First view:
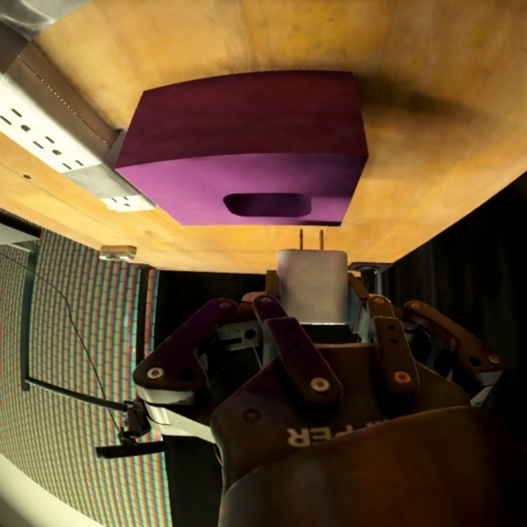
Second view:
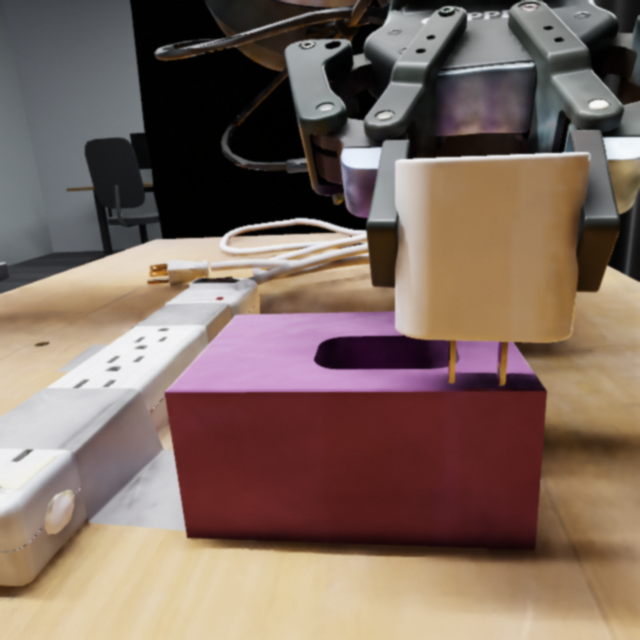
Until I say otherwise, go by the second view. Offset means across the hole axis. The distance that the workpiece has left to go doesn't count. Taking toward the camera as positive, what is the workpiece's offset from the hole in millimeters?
29 mm

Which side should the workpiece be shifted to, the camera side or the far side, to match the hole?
The far side, 29 mm.

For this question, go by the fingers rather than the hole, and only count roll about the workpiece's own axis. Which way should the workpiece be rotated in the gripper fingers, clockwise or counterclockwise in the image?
Clockwise

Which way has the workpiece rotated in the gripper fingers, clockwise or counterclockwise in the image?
Counterclockwise

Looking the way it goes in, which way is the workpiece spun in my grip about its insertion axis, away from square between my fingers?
Counterclockwise

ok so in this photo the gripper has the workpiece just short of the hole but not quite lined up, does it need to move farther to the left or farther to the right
farther to the left

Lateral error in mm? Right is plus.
26 mm

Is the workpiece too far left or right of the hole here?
right

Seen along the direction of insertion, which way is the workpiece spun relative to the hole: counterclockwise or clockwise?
It's spun clockwise.

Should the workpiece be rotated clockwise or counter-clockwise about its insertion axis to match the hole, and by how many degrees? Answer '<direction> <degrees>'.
counter-clockwise 5
